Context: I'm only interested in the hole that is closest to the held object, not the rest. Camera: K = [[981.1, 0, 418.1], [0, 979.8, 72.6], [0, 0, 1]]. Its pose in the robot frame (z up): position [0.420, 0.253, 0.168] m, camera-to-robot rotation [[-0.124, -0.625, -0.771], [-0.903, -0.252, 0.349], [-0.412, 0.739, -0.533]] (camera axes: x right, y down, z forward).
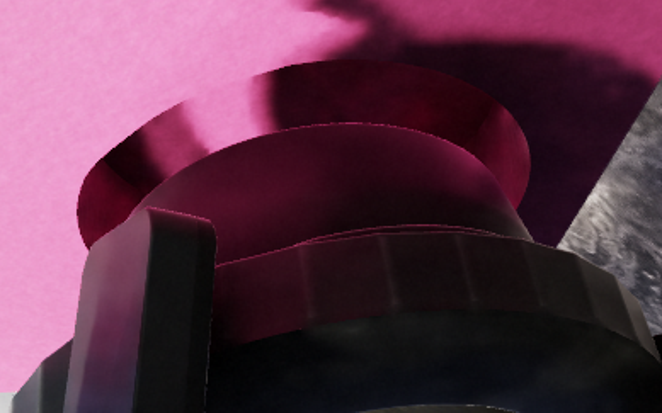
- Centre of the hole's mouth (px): (312, 208)
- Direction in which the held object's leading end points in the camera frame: [-0.20, -0.71, 0.67]
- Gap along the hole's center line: 6 mm
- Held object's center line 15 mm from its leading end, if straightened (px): (327, 333)
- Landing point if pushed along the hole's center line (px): (312, 218)

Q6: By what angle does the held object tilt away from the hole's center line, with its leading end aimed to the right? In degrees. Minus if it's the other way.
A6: -1.0

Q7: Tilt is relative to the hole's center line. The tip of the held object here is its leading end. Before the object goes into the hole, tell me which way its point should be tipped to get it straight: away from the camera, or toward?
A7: Toward

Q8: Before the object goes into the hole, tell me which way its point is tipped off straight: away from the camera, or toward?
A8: Away

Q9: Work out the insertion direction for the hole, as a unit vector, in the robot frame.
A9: [0.00, 0.57, -0.82]

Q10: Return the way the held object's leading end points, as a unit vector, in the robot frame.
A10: [-0.05, 0.59, -0.80]

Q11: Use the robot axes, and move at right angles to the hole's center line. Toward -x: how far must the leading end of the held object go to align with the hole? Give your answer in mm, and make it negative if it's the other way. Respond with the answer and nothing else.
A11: -3

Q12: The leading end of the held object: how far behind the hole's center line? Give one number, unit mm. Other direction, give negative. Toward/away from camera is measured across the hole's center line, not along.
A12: 3
